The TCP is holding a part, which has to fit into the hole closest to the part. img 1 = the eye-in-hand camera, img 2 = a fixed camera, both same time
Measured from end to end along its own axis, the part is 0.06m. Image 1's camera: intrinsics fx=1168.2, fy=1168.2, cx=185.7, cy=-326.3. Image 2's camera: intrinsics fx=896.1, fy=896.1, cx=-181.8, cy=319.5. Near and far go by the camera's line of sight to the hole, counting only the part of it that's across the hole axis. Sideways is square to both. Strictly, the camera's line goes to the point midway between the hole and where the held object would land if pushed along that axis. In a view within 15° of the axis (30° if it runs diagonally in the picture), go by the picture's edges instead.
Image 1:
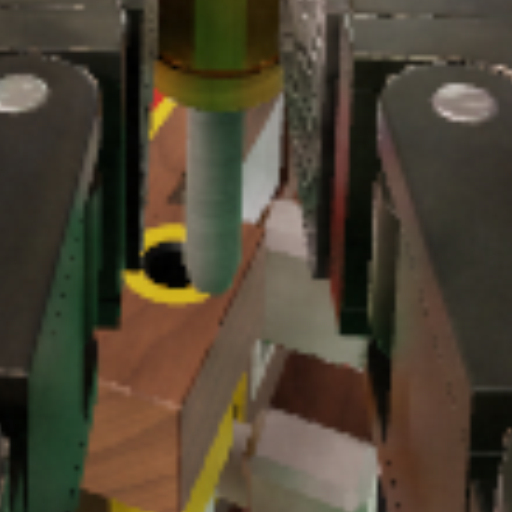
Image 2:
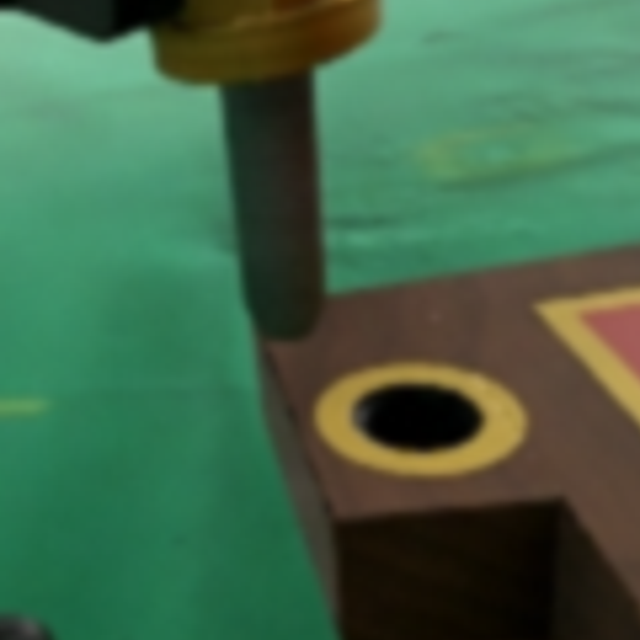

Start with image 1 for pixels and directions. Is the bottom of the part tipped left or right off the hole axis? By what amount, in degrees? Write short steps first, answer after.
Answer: Bottom at (211, 284)
30 mm back along its center line: (218, 23)
If it were straight, that would be at (218, 27)
The difference has a component of 0.7 px right
At about 9.78 px/mm, that's 0.7 / 9.78 = 0.1 mm
Its top leans asin(0.1 / 30) = 0° that way
So: 0°
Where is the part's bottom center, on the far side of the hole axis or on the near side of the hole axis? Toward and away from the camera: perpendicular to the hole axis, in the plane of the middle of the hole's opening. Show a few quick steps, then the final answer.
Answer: Image 1: bottom at (211, 284), hole at (175, 262)
Image 2: bottom at (287, 329), hole at (415, 415)
Let g be the gap along the axis, d the offset away from image 1's camera, and s the offset to the right in image 1
s ≈ 4.0 mm
In image 1 it looks -2.0 mm out along the axis: 0.78 g + 0.62 d - 0.01 s = -2.0
In image 2 it looks 6.7 mm out along the axis: 0.78 g - 0.5 d - 0.36 s = 6.7
Solving: g = 4.7 mm, d = -9.0 mm
So: Near side
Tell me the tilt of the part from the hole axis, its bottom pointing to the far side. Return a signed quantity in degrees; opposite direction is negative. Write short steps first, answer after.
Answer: If it were straight, the part would be seen about 51° from end-on
It's seen about 53° from end-on
Its top leans 53 - 51 = 2° to the far side, so its bottom points to the near side
So: -2
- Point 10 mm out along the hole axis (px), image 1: (177, 185)
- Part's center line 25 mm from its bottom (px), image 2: (261, 30)
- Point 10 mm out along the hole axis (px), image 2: (411, 302)
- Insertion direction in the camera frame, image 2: [0.32, 0.83, 0.45]
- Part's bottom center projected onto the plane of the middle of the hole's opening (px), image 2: (291, 375)
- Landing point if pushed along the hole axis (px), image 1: (210, 321)
